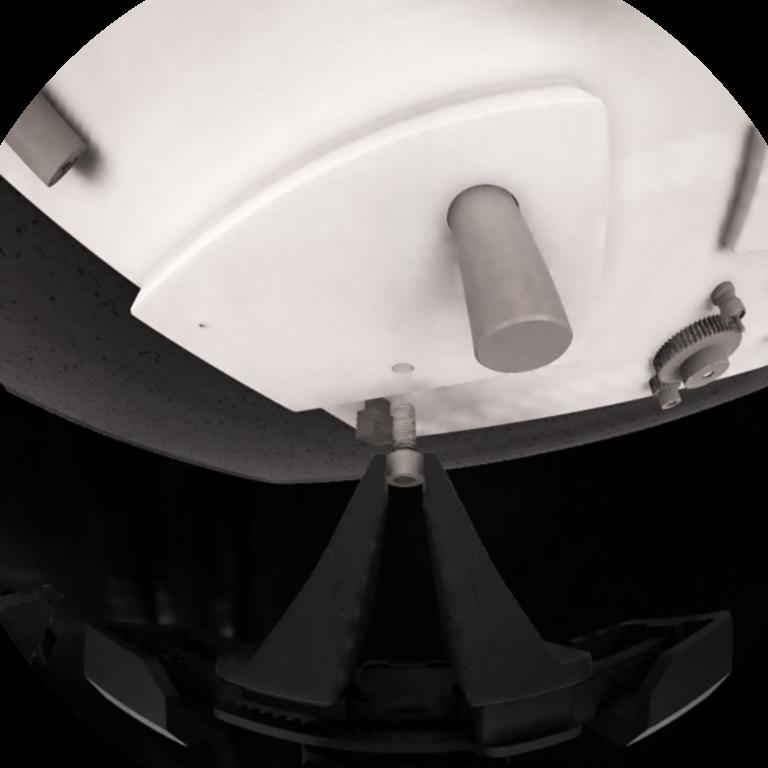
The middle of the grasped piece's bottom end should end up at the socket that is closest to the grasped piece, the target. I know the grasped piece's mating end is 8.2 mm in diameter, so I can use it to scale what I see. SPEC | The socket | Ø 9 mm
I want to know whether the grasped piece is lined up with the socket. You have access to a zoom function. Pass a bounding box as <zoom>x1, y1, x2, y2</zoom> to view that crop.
<zoom>340, 340, 500, 500</zoom>
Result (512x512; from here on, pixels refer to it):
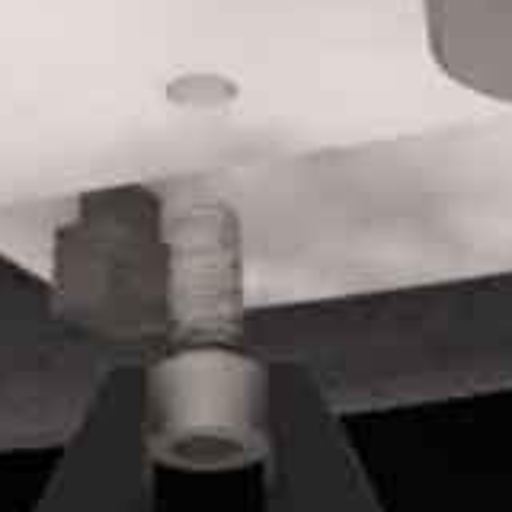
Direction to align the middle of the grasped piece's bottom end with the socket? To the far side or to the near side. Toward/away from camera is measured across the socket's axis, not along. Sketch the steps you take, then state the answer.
Leading end at [204, 220], socket at [201, 93]
Gap along the axis ≈ 18.0 mm
Pushed straight in, it lands at [203, 84]
Its miss has a component of 8.8 px to the near side
Scale that way ≈ 3.94 px/mm
Offset = 8.8 / 3.94 = 2.2 mm
Answer: Far side
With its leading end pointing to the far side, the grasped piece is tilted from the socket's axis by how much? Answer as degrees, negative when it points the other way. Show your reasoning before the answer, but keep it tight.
If it were straight, the grasped piece would be seen about 68° from end-on
It's seen about 55° from end-on
Its tail end leans 68 - 55 = 13° to the near side, so its leading end points to the far side
Answer: 13
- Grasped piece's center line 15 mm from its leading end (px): [206, 334]
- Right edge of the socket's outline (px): [237, 92]
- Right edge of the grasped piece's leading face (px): [241, 219]
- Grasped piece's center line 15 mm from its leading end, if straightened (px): [205, 346]
